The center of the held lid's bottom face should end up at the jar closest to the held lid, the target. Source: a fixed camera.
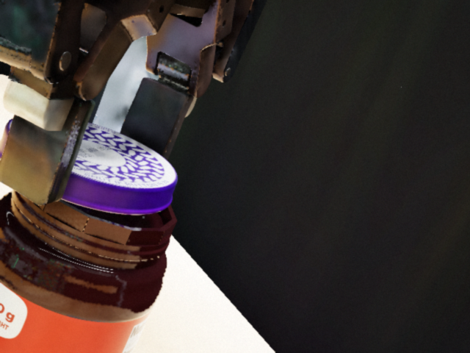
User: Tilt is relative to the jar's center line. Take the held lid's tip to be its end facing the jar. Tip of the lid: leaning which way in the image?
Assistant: Right

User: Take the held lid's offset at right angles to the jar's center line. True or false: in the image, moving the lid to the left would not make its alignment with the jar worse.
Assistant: False

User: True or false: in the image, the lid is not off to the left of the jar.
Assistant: False

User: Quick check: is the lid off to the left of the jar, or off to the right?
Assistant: It's off to the left.
